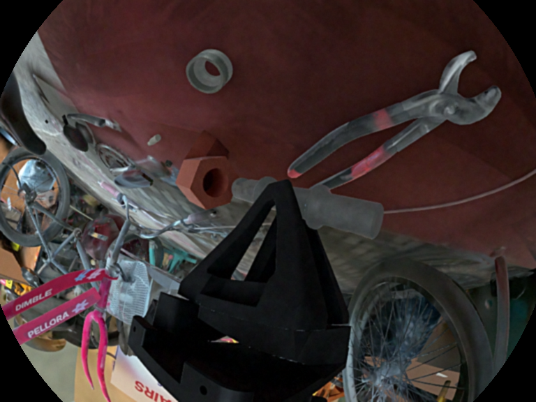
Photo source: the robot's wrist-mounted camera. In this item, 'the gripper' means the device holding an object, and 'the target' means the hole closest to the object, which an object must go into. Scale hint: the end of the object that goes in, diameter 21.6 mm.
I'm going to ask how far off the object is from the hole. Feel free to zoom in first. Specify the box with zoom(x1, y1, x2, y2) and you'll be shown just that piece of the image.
zoom(170, 100, 320, 250)
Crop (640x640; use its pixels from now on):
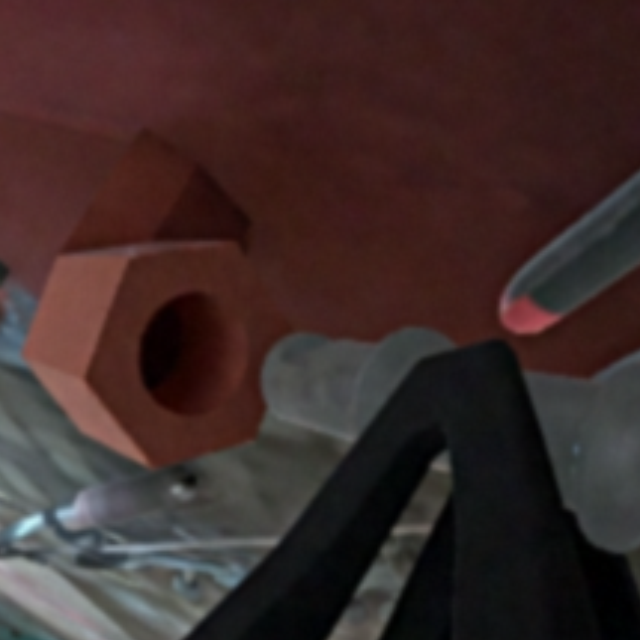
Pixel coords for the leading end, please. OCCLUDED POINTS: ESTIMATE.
(295, 376)
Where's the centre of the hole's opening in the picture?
(194, 354)
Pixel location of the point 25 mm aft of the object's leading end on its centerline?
(384, 397)
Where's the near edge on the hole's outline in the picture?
(140, 341)
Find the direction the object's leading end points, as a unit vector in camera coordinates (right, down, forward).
[-0.68, -0.18, 0.71]
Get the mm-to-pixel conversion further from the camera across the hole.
4.4
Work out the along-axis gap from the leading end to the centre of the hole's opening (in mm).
22.2
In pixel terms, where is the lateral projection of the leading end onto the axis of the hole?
(252, 367)
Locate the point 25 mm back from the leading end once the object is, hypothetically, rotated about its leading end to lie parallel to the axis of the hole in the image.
(384, 397)
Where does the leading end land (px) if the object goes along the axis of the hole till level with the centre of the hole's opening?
(234, 362)
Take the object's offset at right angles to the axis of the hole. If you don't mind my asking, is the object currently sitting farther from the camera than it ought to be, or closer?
farther
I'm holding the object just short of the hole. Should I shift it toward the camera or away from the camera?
I should shift it toward the camera.
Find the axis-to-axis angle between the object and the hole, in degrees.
0.3
